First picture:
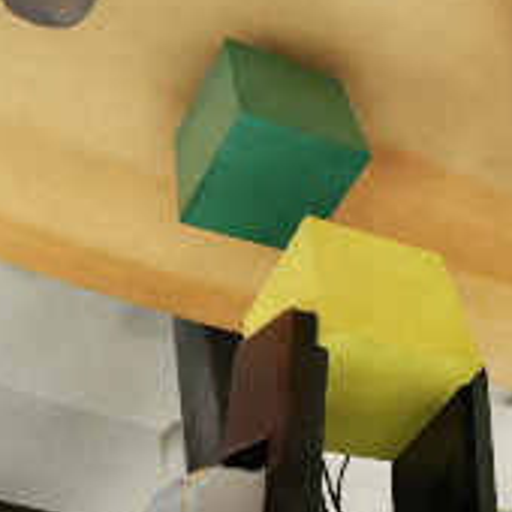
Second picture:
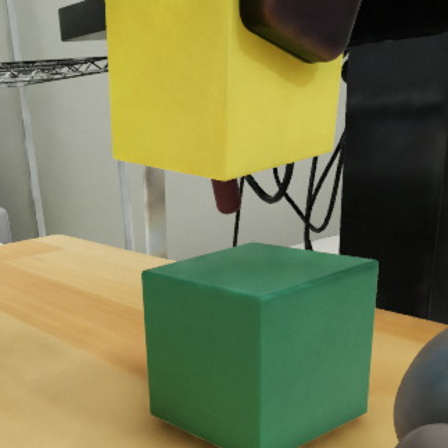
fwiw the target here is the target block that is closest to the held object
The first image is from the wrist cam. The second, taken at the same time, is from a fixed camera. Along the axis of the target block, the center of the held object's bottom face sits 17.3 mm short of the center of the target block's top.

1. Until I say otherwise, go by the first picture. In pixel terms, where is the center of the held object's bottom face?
(341, 289)

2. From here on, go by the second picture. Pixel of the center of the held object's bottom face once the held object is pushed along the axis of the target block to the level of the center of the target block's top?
(222, 249)

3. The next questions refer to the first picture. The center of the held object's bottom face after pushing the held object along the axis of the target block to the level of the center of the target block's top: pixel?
(323, 228)

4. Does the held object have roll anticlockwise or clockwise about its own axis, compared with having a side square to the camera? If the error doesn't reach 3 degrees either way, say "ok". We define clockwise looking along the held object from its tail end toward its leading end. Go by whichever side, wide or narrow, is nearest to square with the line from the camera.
Clockwise

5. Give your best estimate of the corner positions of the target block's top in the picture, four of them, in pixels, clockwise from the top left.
(240, 111), (375, 156), (304, 258), (176, 224)

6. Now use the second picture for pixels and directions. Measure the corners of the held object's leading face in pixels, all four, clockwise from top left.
(111, 159), (217, 136), (334, 152), (224, 182)

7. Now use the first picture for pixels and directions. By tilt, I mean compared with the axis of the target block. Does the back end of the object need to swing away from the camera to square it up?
Yes

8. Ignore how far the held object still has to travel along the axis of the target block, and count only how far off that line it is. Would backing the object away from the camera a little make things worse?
Yes

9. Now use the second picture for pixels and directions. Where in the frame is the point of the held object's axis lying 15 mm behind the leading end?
(222, 66)

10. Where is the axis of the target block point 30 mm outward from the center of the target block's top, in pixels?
(257, 76)

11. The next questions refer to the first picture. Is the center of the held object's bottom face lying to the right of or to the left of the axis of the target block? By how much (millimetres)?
7.5 mm right

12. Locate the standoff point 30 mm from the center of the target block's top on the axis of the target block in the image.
(302, 305)

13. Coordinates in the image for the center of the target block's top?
(275, 191)

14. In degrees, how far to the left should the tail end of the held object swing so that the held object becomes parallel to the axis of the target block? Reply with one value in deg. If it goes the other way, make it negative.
-3

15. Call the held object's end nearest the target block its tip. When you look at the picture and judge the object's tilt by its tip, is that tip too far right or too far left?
The tip is too far right.

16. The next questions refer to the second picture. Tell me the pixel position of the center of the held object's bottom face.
(220, 156)

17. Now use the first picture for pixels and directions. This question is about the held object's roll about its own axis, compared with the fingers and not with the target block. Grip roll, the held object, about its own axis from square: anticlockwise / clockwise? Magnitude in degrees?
2 degrees anticlockwise

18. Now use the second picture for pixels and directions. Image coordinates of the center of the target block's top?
(256, 265)

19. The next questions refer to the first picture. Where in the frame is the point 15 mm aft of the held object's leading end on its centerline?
(353, 345)

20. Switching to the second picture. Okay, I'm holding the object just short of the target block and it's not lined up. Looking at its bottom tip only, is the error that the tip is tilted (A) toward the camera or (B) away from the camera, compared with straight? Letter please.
B

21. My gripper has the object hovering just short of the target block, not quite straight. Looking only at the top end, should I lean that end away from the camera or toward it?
Away from the camera.
